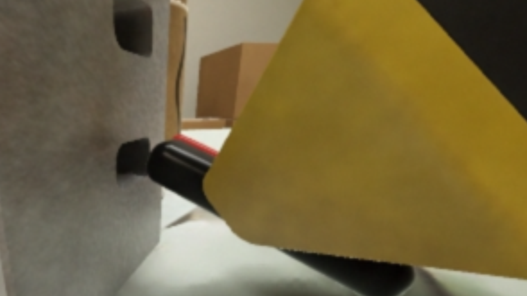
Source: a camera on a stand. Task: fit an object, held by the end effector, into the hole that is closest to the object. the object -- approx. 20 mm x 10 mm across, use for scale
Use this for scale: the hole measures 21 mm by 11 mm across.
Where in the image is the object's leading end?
(159, 151)
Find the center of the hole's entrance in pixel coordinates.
(134, 162)
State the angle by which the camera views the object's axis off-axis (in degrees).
76 degrees
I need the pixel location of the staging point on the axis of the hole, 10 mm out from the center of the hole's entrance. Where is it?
(172, 165)
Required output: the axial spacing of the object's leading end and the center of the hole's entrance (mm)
5.4 mm
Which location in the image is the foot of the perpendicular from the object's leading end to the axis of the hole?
(155, 163)
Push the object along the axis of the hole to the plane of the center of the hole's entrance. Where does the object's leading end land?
(139, 150)
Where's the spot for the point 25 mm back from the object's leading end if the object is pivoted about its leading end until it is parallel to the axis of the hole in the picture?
(270, 158)
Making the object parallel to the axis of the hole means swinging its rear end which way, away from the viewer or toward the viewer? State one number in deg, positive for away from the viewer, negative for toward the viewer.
-4
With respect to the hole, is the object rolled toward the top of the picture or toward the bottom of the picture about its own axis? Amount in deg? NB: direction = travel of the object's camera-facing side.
Up, 1 degree
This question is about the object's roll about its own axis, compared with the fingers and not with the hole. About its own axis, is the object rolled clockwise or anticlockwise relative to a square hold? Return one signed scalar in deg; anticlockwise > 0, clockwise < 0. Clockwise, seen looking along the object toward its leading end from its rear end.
5
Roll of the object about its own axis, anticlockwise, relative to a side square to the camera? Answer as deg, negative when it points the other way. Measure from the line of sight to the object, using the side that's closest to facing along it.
15
